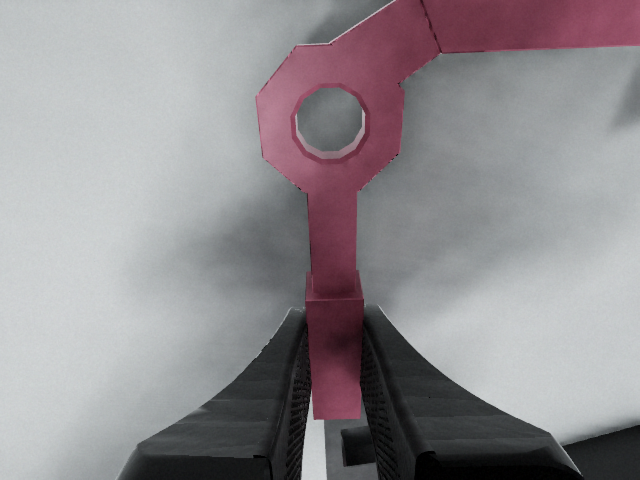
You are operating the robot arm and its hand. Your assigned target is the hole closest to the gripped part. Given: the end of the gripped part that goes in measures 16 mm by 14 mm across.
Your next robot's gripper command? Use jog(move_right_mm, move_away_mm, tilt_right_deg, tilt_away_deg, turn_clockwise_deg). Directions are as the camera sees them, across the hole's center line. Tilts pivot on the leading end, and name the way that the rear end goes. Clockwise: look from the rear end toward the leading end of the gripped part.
jog(6.0, -1.2, -8, 1, -2)
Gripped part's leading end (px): [336, 401]
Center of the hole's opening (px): [362, 444]
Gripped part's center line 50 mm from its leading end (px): [333, 289]
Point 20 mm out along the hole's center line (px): [355, 413]
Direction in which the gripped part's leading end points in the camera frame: [0.04, 0.87, 0.50]
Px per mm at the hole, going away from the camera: 2.5
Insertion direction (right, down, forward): [0.18, 0.85, 0.50]
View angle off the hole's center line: 30°

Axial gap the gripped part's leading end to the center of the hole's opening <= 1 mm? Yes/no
No
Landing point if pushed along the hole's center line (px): [347, 445]
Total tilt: 8°
